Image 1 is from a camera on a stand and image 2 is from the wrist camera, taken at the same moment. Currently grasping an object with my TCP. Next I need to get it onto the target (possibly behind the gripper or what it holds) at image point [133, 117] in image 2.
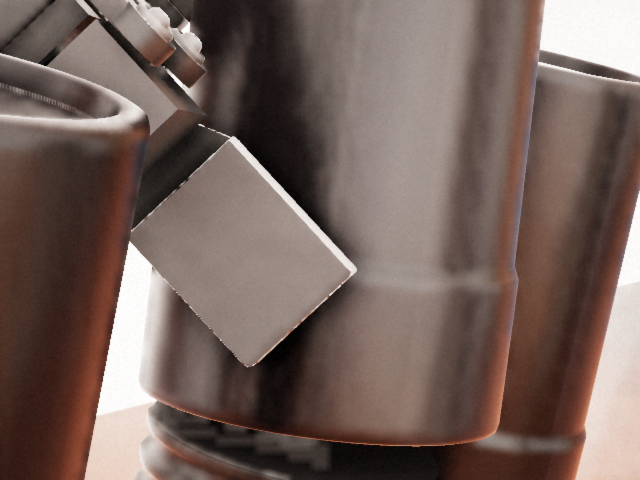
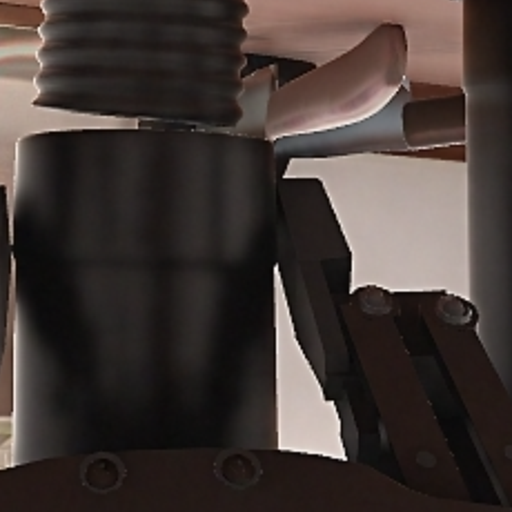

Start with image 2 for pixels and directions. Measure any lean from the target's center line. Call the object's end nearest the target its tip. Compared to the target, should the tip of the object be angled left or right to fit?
Right.
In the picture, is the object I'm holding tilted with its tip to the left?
Yes
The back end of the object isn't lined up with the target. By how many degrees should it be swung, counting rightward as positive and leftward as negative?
-4°
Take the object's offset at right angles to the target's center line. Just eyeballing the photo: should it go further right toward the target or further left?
It should go further left.
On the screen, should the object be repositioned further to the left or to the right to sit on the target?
It should be repositioned further to the left.
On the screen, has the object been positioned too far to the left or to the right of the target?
It has been positioned too far to the right.
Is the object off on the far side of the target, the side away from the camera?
Yes
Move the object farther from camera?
No
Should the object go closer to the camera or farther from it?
Closer
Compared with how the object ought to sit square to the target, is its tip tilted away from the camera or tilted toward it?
Away from the camera
